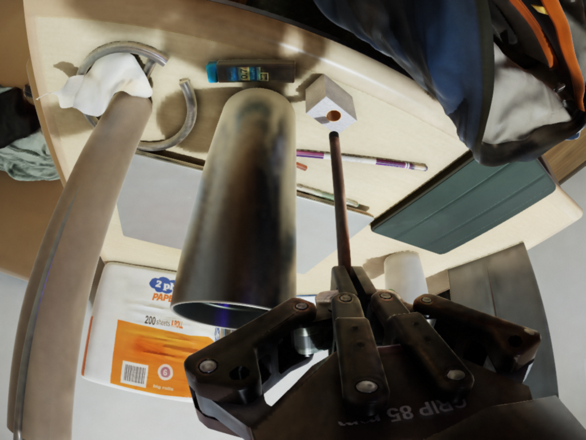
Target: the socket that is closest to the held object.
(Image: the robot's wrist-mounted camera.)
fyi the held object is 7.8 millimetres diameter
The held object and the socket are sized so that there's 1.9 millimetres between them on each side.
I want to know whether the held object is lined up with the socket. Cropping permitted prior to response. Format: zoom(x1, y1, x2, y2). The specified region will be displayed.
zoom(280, 90, 380, 190)
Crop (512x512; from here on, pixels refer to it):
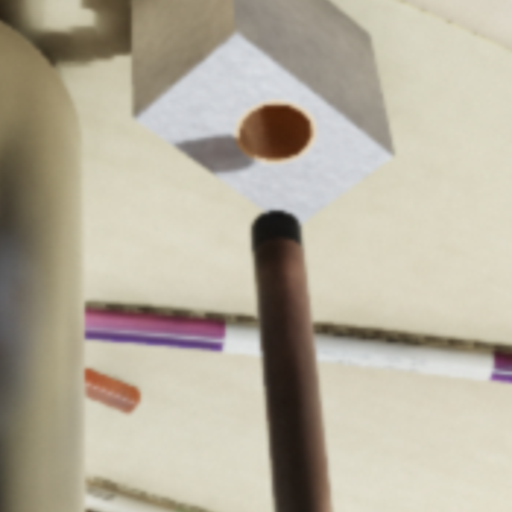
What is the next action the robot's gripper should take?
Tilt the held object's tail end 3° closer to the camera, pivoting on its leading end. Shift the held object 2 mm right and 4 mm closer to the camera. Then push it straight in.
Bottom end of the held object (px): (275, 224)
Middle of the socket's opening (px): (275, 132)
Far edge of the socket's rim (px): (278, 160)
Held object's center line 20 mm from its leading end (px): (285, 322)
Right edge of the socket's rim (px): (312, 129)
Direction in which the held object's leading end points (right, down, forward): [0.01, -0.88, 0.47]
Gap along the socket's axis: 18 mm
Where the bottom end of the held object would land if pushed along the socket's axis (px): (267, 151)
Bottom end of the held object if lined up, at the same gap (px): (284, 206)
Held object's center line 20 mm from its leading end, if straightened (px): (284, 316)
